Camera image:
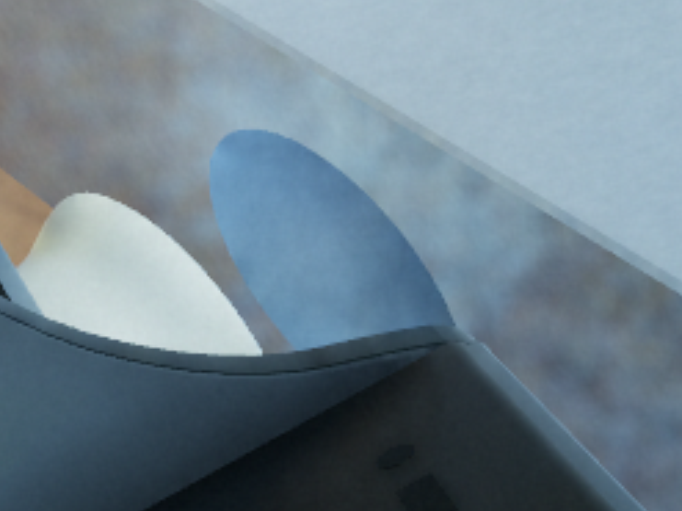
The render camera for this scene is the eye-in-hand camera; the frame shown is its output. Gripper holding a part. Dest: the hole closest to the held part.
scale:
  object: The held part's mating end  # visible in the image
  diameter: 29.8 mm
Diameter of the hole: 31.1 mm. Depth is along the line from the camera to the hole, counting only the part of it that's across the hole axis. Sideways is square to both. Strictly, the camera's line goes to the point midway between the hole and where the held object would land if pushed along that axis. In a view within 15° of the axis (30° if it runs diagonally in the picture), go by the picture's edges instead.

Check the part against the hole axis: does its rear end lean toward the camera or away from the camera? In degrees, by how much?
toward, 1°

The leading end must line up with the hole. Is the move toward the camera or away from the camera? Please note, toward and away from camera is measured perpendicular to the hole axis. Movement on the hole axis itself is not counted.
toward

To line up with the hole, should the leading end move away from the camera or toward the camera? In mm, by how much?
toward, 2.3 mm

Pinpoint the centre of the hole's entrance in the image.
(331, 280)

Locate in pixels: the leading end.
(169, 335)

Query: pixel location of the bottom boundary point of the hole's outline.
(444, 425)

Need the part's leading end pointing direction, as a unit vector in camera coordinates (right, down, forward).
[0.79, -0.54, 0.30]

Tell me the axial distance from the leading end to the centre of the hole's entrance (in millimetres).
14.3 mm

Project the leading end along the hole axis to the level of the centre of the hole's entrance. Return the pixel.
(290, 246)

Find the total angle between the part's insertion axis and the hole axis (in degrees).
1°
